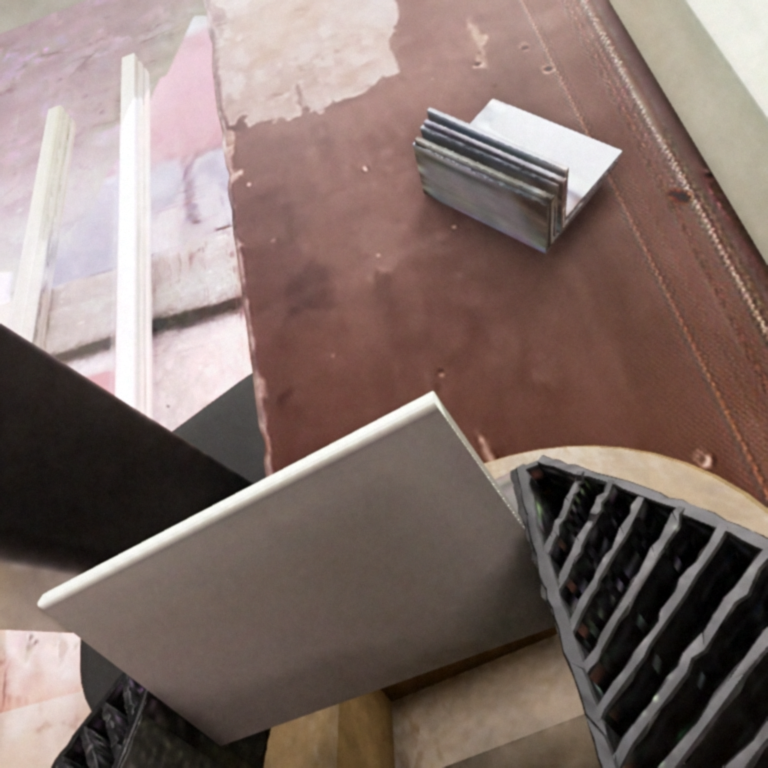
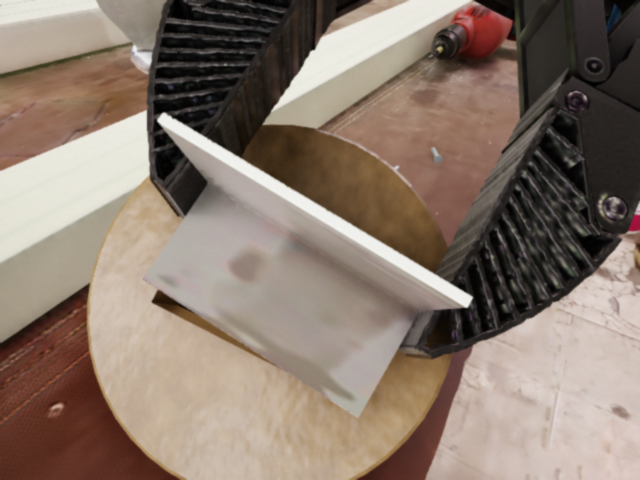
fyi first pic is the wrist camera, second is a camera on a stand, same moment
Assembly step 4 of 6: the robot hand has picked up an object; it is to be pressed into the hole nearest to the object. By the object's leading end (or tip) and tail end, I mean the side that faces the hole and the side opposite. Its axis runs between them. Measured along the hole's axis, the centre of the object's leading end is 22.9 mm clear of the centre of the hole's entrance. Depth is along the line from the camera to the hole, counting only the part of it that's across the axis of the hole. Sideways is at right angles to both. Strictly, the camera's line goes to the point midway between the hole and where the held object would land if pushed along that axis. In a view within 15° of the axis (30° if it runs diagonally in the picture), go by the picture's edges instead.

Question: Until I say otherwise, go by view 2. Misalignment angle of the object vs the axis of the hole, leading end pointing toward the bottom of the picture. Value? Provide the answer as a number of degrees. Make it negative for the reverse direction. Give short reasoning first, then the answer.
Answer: Leading end at (282, 292)
30 mm back along its center line: (267, 281)
If it were straight, that would be at (257, 278)
The difference has a component of 3.1 px toward the bottom of the picture
At about 6.02 px/mm, that's 3.1 / 6.02 = 0.5 mm
Its tail end leans asin(0.5 / 30) = 1° that way, so its leading end points toward the top of the picture
Answer: -1

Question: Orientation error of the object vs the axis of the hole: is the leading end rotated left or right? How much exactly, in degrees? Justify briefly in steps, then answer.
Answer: Leading end at (282, 292)
30 mm back along its center line: (267, 281)
If it were straight, that would be at (257, 278)
The difference has a component of 10.0 px right
At about 5.97 px/mm, that's 10.0 / 5.97 = 1.7 mm
Its tail end leans asin(1.7 / 30) = 3° that way, so its leading end points left
Answer: Left, 3 degrees

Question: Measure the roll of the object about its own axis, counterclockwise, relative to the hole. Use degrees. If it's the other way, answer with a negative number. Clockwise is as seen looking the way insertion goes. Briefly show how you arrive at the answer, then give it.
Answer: Across its leading end, its midline runs from (248, 346) to (315, 239)
Matched to the hole, that would run from (254, 349) to (310, 236)
So it's rolled about 6° clockwise
Answer: -6

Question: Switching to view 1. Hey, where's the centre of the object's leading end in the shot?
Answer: (387, 601)

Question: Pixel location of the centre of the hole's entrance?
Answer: (486, 654)

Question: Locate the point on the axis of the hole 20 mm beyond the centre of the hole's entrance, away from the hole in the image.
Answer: (433, 580)

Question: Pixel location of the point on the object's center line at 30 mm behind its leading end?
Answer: (268, 469)

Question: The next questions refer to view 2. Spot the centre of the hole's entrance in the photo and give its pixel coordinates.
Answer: (267, 298)

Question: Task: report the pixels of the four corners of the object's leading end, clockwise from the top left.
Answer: (214, 178), (421, 304), (357, 416), (145, 280)

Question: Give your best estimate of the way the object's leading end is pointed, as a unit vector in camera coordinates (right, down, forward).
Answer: [0.00, 0.17, 0.98]

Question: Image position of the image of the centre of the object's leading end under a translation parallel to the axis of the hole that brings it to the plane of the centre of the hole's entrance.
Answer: (294, 298)

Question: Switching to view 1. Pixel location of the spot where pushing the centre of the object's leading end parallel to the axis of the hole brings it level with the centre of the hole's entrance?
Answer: (453, 685)
